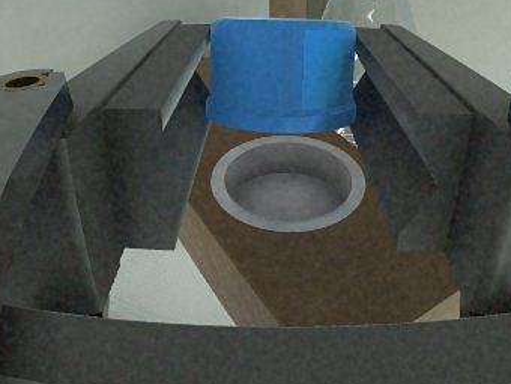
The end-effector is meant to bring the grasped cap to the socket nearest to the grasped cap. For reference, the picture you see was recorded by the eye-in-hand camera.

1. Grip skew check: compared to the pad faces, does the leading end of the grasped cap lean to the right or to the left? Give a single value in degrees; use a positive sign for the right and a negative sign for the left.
-1

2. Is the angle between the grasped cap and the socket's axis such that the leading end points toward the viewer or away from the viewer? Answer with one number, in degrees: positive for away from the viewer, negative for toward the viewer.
-18

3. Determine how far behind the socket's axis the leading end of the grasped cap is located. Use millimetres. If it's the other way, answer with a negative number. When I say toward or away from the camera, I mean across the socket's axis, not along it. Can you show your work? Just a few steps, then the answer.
Leading end at (280, 114), socket at (288, 177)
Gap along the axis ≈ 32.9 mm
Pushed straight in, it lands at (278, 224)
Its miss has a component of 46.6 px toward the viewer
Scale that way ≈ 2.36 px/mm
Offset = 46.6 / 2.36 = 19.7 mm
Answer: -19.7

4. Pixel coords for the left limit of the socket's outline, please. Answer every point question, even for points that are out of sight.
(224, 175)

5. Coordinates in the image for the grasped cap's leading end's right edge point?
(354, 117)

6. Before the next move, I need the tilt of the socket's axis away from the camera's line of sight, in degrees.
52

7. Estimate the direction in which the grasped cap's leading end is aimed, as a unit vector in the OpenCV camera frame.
[-0.03, 0.97, 0.24]

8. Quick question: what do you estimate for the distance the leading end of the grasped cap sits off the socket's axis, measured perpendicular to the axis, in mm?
19.8
